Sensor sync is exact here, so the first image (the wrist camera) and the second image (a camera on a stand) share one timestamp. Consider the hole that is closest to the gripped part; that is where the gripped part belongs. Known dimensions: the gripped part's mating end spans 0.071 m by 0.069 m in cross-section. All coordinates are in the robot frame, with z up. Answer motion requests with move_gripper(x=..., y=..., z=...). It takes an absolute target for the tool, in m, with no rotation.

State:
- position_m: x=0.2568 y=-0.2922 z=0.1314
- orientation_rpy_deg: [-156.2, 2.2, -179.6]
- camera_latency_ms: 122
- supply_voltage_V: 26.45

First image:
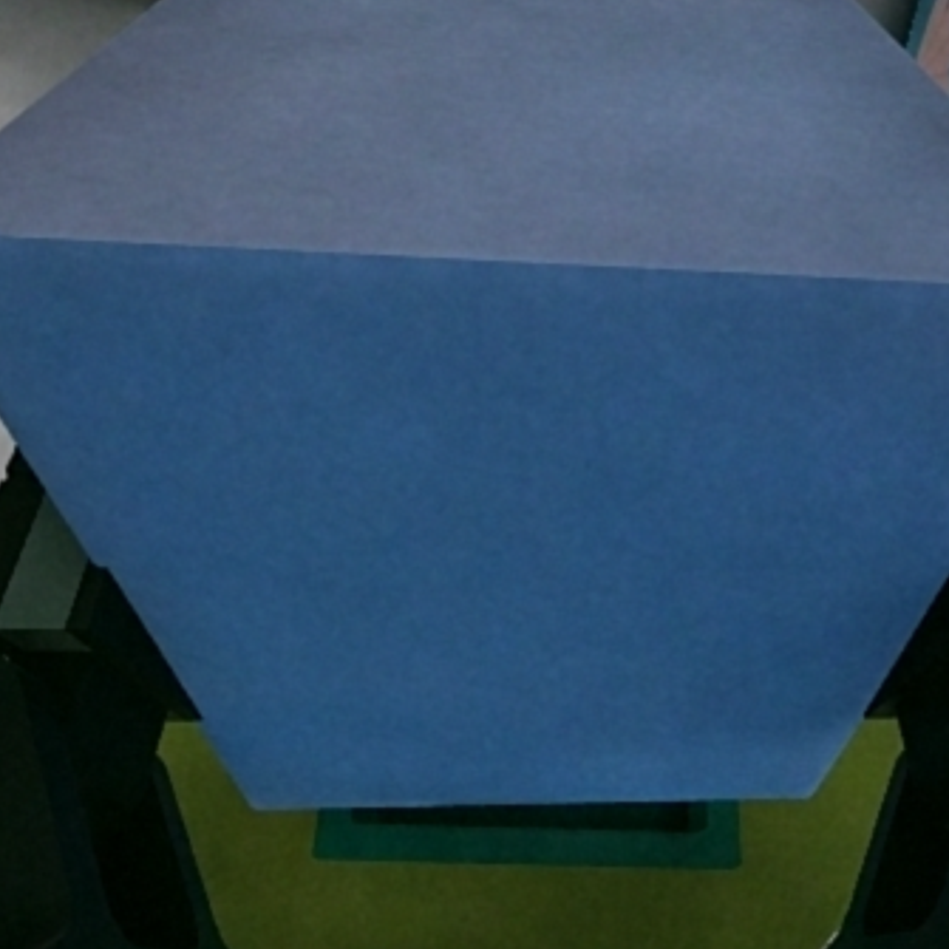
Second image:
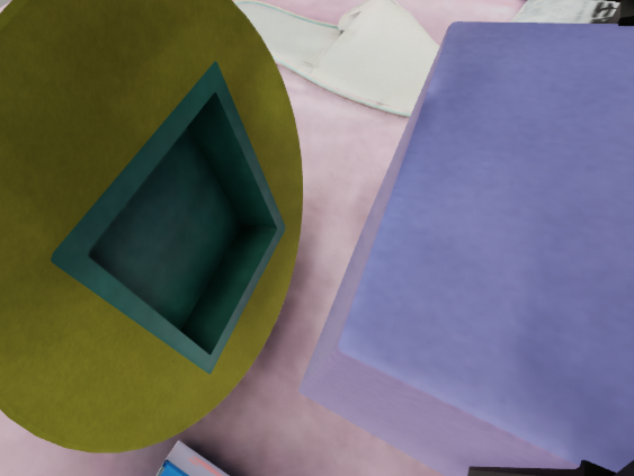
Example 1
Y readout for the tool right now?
-0.2922 m
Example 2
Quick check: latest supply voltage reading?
26.45 V
